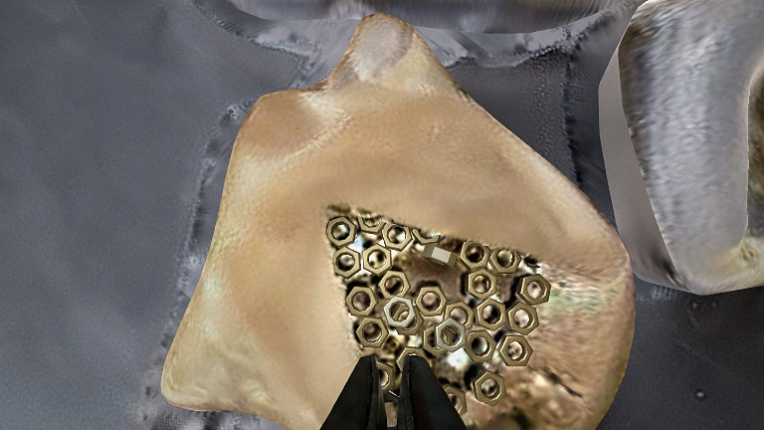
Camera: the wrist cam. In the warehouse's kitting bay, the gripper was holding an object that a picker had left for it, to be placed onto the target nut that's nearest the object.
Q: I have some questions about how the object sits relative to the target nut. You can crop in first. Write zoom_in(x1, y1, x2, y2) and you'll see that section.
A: zoom_in(340, 300, 470, 430)
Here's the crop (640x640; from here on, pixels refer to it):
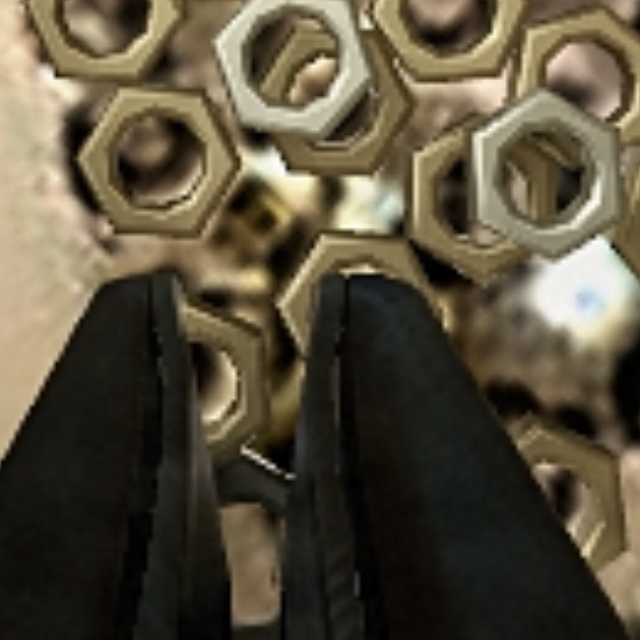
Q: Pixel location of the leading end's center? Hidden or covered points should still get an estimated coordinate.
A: (244, 557)
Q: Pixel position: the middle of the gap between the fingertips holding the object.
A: (238, 409)
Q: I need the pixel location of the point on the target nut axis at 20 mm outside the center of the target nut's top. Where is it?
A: (392, 366)
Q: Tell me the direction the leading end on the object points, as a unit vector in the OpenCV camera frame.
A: [0.02, 0.32, 0.95]
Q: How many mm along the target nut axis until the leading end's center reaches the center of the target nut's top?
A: Unclear from nearly end-on: roughly 12 to 26 mm. A look from the side would help.
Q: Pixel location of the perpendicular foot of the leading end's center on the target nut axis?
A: (395, 372)
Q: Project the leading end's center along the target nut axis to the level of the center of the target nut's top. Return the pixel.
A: (236, 465)
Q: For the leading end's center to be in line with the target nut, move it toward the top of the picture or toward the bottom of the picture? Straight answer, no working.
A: up
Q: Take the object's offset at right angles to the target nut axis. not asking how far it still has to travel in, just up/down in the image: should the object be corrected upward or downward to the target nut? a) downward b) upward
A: b
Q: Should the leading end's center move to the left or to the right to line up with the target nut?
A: right
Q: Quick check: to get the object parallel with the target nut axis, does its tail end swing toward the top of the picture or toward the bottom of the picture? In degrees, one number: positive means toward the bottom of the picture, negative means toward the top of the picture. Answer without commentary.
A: +8
